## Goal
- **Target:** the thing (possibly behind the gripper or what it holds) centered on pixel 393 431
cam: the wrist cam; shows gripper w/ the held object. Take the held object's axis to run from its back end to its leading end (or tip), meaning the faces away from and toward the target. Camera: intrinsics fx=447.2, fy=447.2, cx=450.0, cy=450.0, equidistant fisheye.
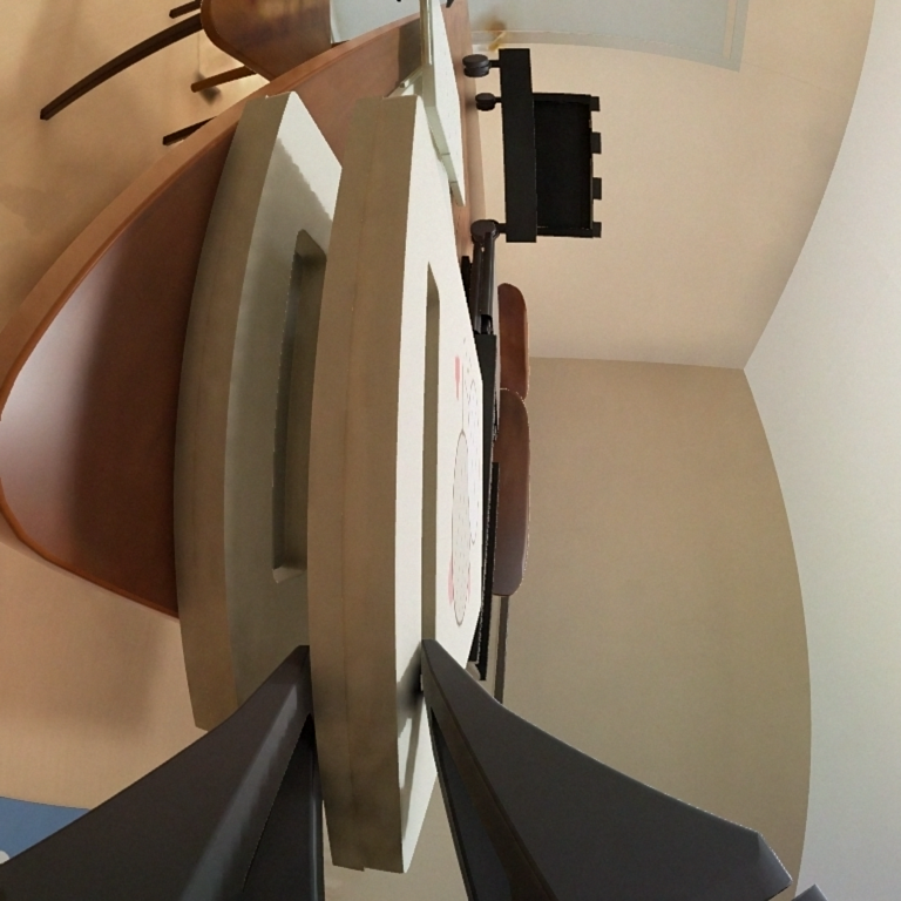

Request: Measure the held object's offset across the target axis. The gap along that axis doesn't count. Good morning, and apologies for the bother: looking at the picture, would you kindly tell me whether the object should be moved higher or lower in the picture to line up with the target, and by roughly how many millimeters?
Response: Higher, by 26 mm

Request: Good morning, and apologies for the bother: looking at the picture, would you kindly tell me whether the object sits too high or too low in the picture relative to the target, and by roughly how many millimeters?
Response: Too low, by 26 mm

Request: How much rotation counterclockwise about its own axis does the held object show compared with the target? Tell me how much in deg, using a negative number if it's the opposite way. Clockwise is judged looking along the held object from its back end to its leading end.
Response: -4

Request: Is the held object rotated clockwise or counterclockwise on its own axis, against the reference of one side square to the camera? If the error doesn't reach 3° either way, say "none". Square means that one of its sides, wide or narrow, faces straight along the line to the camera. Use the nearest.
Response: none

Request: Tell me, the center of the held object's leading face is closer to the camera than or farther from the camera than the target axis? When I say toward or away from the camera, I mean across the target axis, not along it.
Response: closer

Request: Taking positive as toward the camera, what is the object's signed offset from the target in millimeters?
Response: +12 mm

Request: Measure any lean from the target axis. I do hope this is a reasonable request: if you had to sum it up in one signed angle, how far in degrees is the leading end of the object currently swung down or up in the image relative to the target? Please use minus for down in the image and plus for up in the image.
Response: -2°

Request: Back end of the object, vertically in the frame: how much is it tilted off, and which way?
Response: 2°, up

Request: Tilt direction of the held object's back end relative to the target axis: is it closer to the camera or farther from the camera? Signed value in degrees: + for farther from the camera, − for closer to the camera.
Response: +1

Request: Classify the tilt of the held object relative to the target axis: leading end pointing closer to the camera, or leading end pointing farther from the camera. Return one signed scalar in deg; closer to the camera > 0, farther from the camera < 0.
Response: +1
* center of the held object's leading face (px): (433, 487)
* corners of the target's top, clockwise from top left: (293, 84), (441, 339), (434, 554), (245, 748)
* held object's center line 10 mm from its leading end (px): (454, 487)
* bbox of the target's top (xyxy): [245, 84, 441, 748]
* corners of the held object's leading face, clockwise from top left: (355, 99), (461, 383), (459, 605), (332, 865)
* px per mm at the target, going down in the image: 2.0
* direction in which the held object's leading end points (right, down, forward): [-0.99, 0.00, 0.12]
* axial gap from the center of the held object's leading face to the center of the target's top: 23 mm
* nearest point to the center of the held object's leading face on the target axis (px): (439, 432)
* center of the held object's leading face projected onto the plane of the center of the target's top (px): (385, 485)
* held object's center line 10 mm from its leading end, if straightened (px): (454, 488)
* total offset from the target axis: 29 mm
